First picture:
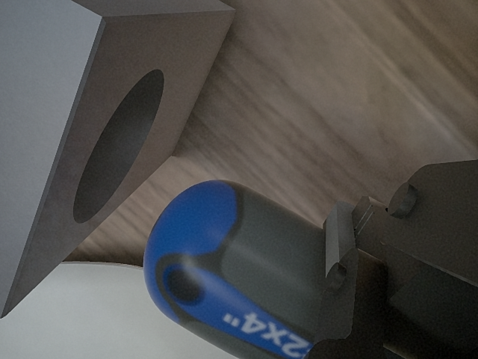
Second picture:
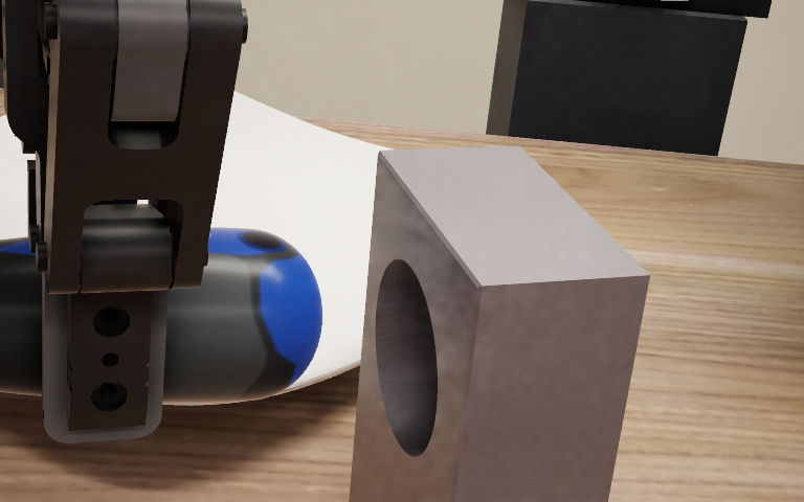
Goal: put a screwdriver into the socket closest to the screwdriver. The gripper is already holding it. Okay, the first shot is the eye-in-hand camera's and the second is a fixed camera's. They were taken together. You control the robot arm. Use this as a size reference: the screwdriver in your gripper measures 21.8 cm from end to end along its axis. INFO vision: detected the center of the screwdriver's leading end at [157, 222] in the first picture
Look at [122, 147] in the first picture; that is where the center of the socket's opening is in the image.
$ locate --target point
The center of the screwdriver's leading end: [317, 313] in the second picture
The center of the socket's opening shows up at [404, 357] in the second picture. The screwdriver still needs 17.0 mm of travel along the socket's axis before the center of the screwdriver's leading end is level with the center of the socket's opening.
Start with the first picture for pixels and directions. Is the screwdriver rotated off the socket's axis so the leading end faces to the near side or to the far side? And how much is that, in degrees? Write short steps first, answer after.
If it were straight, the screwdriver would be seen about 84° from end-on
It's seen about 79° from end-on
Its tail end leans 84 - 79 = 5° to the near side, so its leading end points to the far side
So: far side, 5°
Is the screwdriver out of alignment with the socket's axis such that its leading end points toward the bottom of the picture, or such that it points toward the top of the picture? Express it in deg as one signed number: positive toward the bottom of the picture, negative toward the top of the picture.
-1
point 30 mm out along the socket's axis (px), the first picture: [226, 203]
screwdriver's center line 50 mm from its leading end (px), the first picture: [335, 322]
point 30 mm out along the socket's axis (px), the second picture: [266, 368]
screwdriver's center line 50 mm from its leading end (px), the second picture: [80, 314]
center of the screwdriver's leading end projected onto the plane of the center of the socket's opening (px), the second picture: [392, 308]
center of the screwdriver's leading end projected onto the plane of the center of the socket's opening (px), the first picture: [97, 190]
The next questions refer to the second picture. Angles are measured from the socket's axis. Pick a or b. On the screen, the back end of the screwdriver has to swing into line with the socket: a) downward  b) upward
a
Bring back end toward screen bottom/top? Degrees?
Toward screen bottom, 3°
